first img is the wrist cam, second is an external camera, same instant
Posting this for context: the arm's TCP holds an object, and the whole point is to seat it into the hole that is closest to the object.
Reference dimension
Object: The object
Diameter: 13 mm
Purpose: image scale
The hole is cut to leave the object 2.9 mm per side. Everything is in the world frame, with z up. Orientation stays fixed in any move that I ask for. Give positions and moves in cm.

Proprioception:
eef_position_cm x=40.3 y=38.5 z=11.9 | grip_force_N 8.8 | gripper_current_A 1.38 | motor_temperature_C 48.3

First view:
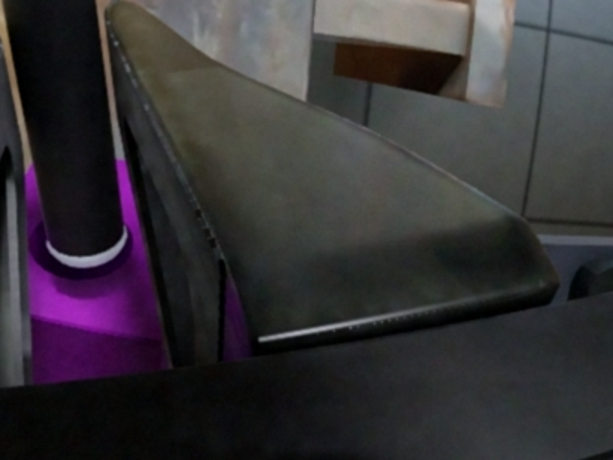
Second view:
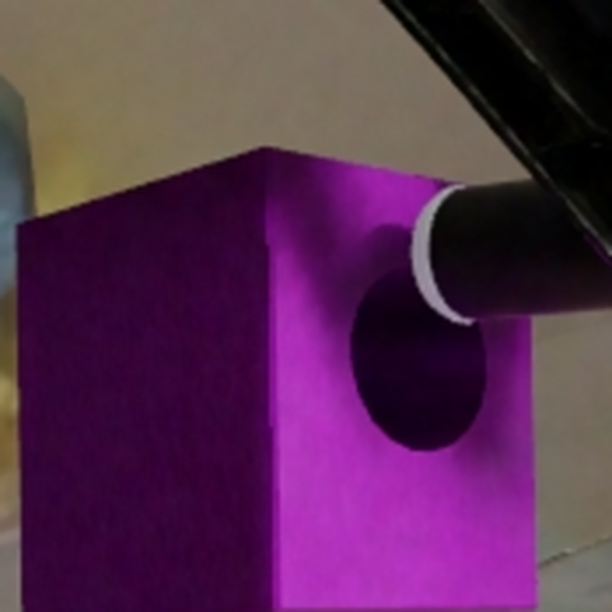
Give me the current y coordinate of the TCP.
38.5 cm
